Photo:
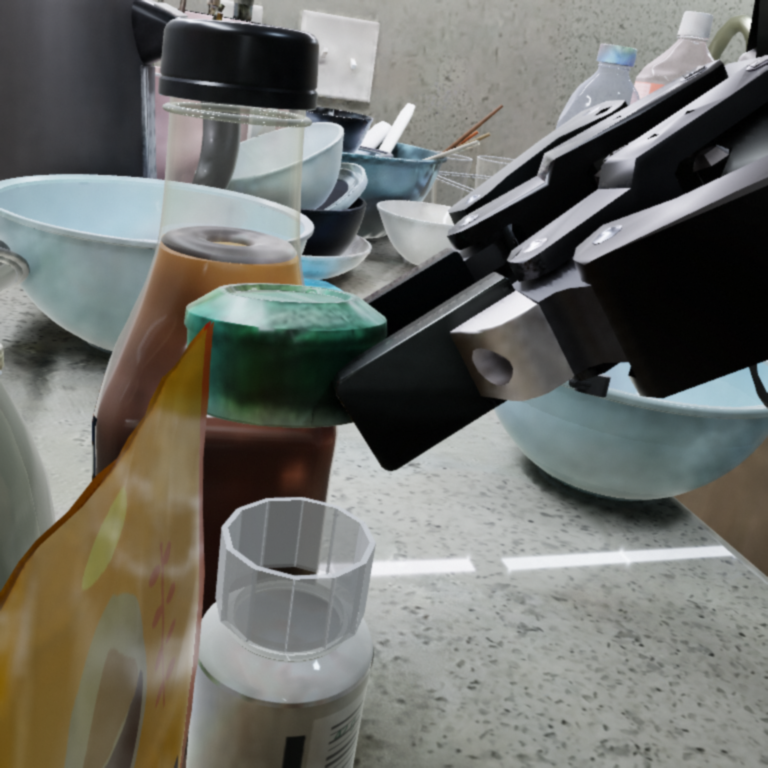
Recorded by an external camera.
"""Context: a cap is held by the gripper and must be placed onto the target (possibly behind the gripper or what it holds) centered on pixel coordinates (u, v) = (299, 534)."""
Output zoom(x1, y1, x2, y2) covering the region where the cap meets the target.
zoom(70, 190, 510, 630)
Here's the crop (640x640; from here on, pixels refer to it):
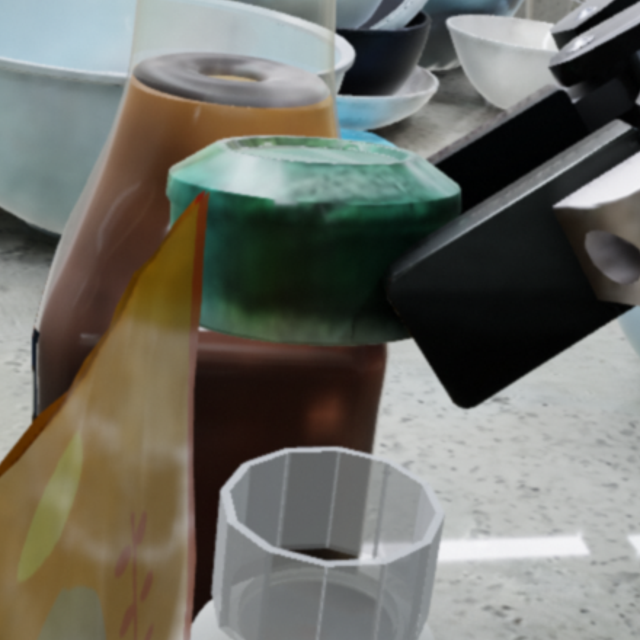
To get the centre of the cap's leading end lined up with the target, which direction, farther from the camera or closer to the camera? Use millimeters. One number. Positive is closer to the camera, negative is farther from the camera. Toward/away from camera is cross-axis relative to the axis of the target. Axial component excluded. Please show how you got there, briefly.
Bottom at [310, 309], target at [334, 501]
Gap along the axis ≈ 30.1 mm
Pushed straight on, it lands at [290, 491]
Its miss has a component of 5.1 px farther from the camera
Scale that way ≈ 3.51 px/mm
Offset = 5.1 / 3.51 = 1.5 mm
=> 1.5
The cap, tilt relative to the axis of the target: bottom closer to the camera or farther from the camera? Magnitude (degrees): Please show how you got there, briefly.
Bottom at [310, 309]
20 mm back along its center line: [316, 170]
If it were straight, that would be at [324, 175]
The difference has a component of 5.4 px farther from the camera
At about 2.07 px/mm, that's 5.4 / 2.07 = 2.6 mm
Its tail end leans asin(2.6 / 20) = 7° that way, so its bottom points closer to the camera
=> closer, 7°
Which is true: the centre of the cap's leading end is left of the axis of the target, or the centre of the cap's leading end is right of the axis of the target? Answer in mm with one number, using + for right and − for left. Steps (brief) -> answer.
Bottom at [310, 309], target at [334, 501]
Gap along the axis ≈ 30.1 mm
Pushed straight on, it lands at [290, 491]
Its miss has a component of 44.7 px left
Scale that way ≈ 6.66 px/mm
Offset = 44.7 / 6.66 = 6.7 mm
=> -6.7
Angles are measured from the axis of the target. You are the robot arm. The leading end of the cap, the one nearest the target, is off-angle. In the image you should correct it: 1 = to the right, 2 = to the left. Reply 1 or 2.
2
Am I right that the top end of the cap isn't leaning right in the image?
Yes
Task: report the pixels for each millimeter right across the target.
6.7
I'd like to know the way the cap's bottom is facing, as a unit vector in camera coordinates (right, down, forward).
[-0.07, 0.97, 0.24]
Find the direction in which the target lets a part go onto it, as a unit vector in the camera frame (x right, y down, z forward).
[-0.14, 0.92, 0.35]
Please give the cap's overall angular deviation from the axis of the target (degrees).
8°
